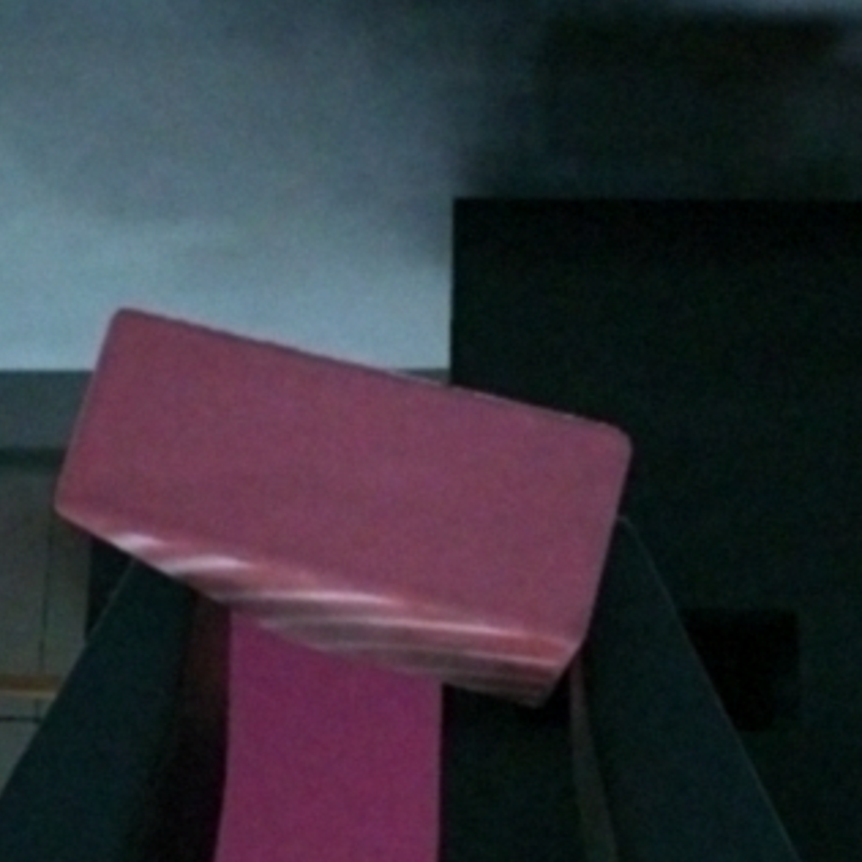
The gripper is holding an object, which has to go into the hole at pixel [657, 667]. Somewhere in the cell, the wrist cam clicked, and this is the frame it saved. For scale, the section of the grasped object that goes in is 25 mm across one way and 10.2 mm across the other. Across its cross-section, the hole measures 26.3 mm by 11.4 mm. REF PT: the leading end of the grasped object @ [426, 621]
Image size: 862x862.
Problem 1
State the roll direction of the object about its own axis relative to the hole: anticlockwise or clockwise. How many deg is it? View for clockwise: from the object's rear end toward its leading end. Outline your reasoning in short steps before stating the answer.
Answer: Across its leading end, its midline runs from [298, 588] to [556, 655]
Matched to the hole, that would run from [293, 619] to [560, 624]
So it's rolled about 13° clockwise
Answer: 13 deg clockwise

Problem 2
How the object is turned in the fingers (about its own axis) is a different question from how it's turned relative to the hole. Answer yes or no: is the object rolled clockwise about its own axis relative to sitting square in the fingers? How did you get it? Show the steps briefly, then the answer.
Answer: Across its leading end, its midline runs from [298, 588] to [556, 655]
Square in the fingers, that would run from [293, 624] to [560, 619]
So it's rolled about 16° clockwise
Answer: yes

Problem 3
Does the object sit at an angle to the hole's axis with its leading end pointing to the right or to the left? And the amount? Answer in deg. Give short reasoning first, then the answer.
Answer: Leading end at [426, 621]
50 mm back along its center line: [383, 546]
If it were straight, that would be at [380, 548]
The difference has a component of 2.8 px to the right
At about 16.32 px/mm, that's 2.8 / 16.32 = 0.2 mm
Its rear end leans asin(0.2 / 50) = 0° that way
Answer: 0 deg

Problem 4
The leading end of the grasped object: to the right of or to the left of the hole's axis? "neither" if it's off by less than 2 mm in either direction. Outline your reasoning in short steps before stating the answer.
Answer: Leading end at [426, 621], hole at [657, 667]
Gap along the axis ≈ 2.0 mm
Pushed straight in, it lands at [427, 623]
Its miss has a component of 229.6 px to the left
Scale that way ≈ 10.64 px/mm
Offset = 229.6 / 10.64 = 21.6 mm
Answer: left

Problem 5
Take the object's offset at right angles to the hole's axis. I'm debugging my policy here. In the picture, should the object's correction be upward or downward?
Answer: Downward

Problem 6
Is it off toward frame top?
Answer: Yes
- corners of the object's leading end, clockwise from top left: [313, 536], [570, 602], [543, 709], [283, 640]
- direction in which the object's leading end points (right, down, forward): [0.04, 0.19, 0.98]
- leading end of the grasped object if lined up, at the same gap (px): [659, 666]
